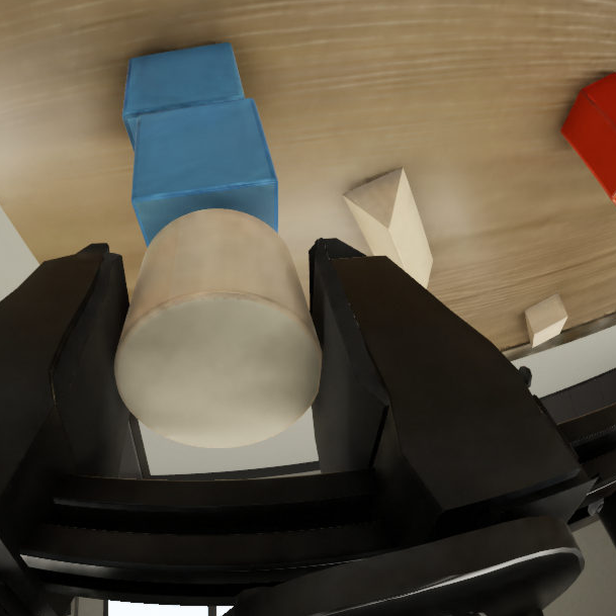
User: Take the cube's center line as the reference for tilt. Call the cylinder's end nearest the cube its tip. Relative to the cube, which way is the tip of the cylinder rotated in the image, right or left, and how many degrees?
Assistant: Right, 2 degrees

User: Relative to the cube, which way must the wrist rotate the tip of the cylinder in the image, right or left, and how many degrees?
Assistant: Left, 2 degrees

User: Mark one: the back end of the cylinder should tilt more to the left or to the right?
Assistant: right

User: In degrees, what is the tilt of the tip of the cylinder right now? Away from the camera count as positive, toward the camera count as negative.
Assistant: +27°

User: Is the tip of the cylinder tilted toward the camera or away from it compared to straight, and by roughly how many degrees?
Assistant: Away from the camera, 27°

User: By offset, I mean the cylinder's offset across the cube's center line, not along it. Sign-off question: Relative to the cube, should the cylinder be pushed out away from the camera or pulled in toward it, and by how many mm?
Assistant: Out away from the camera, 2.6 mm

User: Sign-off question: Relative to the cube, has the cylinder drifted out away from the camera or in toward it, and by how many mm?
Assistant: In toward the camera, 2.6 mm

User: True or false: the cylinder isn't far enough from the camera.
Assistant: True
